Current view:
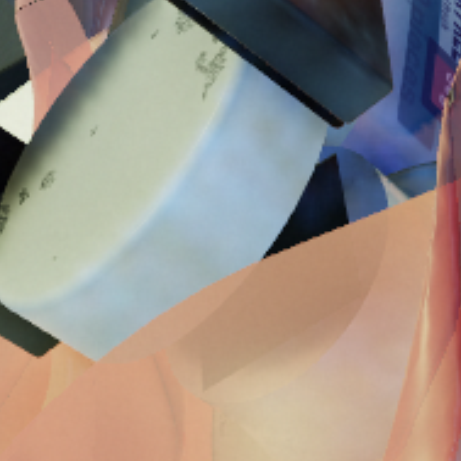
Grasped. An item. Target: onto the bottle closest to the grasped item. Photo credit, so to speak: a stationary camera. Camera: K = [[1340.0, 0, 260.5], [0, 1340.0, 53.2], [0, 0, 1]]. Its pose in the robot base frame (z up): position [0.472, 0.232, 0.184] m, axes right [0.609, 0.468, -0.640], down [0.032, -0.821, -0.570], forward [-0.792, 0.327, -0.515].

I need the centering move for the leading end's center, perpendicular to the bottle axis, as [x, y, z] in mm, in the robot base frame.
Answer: [0.0, -1.6, 0.0]
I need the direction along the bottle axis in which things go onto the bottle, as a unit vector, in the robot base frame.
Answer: [0.00, 0.00, -1.00]
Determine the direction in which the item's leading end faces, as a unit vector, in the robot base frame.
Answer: [0.13, 0.00, -0.99]
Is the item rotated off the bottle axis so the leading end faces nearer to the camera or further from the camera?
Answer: Nearer
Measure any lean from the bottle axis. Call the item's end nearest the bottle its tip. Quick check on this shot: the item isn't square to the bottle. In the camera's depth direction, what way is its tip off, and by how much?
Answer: Toward the camera, 7°
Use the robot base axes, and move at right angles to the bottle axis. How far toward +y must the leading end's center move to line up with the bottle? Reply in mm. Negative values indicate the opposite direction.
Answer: -2
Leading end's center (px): [193, 189]
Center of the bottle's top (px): [271, 268]
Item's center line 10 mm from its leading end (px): [119, 136]
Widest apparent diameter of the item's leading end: 391 px
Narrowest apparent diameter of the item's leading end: 168 px
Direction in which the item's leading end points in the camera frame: [0.71, 0.57, 0.41]
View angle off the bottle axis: 53°
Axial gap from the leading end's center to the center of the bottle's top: 14 mm
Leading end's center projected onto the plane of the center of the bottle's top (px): [278, 254]
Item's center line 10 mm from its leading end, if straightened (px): [126, 136]
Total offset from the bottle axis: 2 mm
